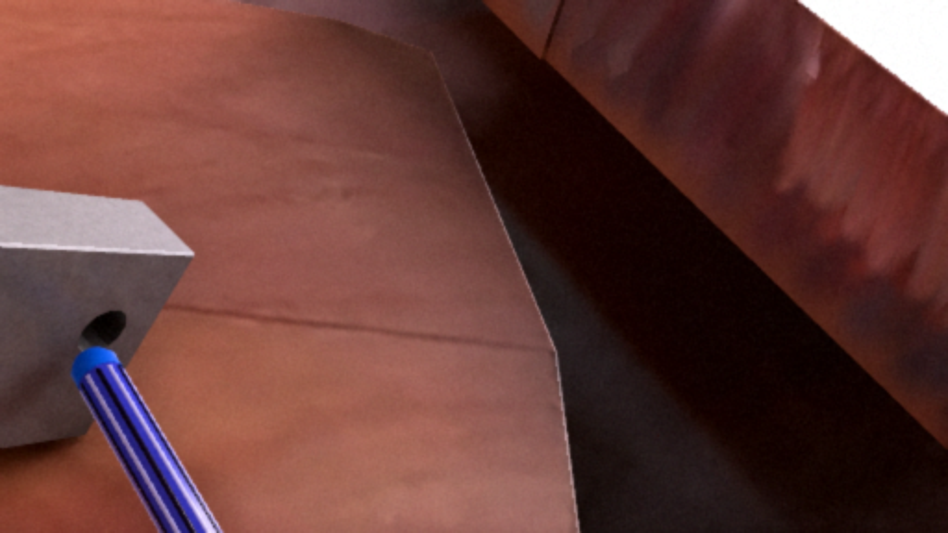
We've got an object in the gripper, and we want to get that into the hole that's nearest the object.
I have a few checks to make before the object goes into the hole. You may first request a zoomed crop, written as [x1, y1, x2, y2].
[0, 273, 260, 533]
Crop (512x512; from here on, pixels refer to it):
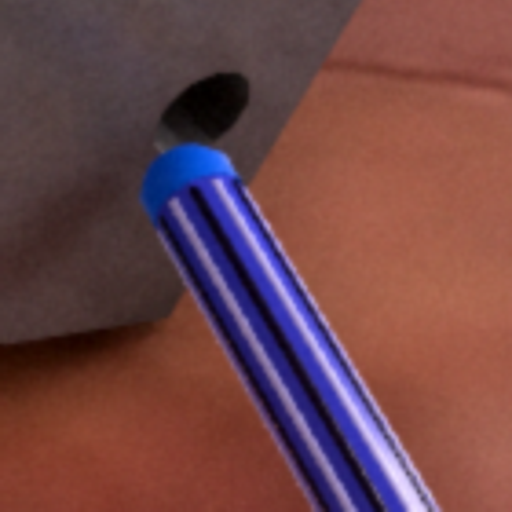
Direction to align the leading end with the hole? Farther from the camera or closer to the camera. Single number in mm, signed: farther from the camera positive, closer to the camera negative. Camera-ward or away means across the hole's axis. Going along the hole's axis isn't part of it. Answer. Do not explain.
1.8
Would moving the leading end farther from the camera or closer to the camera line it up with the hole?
Farther
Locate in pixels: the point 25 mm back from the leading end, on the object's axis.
(326, 423)
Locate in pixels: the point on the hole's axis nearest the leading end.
(229, 142)
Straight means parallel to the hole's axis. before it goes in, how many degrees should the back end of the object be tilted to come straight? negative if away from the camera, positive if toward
-5°
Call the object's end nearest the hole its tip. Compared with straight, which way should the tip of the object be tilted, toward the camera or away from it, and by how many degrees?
Toward the camera, 5°
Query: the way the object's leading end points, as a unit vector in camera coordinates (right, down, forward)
[-0.59, -0.65, 0.48]
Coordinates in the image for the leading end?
(177, 168)
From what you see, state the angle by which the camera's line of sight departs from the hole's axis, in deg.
57°
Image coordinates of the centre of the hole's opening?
(203, 113)
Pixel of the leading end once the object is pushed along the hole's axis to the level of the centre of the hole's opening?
(150, 138)
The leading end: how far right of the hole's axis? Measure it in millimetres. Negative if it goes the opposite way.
-4.0
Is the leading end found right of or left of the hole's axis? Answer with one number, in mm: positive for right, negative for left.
-4.0
